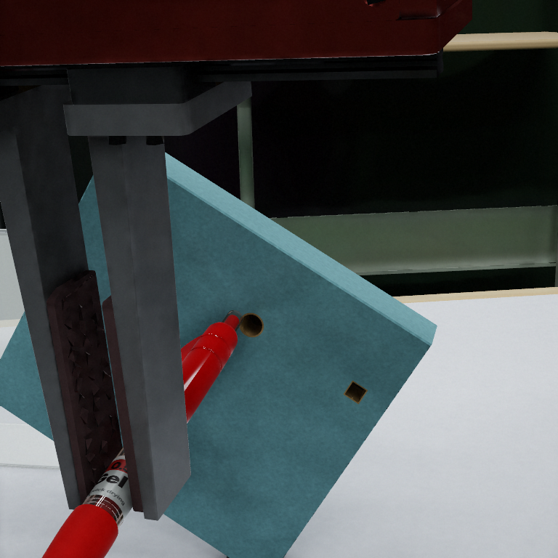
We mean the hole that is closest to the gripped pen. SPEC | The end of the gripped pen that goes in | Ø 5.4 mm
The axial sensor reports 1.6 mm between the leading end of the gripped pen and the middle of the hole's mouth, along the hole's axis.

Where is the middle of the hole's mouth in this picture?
(251, 325)
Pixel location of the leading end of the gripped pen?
(236, 315)
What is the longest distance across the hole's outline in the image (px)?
22
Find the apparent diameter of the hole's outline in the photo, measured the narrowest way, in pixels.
20
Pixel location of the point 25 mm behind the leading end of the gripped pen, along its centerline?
(207, 358)
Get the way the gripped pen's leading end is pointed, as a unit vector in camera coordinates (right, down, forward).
[0.30, -0.47, 0.83]
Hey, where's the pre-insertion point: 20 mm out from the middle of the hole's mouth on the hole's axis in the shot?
(233, 346)
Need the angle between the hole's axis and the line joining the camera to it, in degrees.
24
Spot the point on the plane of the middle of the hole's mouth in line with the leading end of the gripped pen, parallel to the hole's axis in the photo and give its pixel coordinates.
(237, 314)
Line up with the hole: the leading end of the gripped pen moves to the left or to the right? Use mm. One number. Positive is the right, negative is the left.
4.3
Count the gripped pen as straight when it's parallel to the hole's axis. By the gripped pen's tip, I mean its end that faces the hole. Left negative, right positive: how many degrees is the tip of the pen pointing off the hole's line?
4°
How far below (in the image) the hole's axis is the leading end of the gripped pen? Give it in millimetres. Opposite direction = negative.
-3.3
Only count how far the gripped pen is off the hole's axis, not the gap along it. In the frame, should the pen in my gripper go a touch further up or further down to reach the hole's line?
down
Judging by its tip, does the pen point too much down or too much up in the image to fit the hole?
up
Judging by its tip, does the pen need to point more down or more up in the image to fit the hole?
down
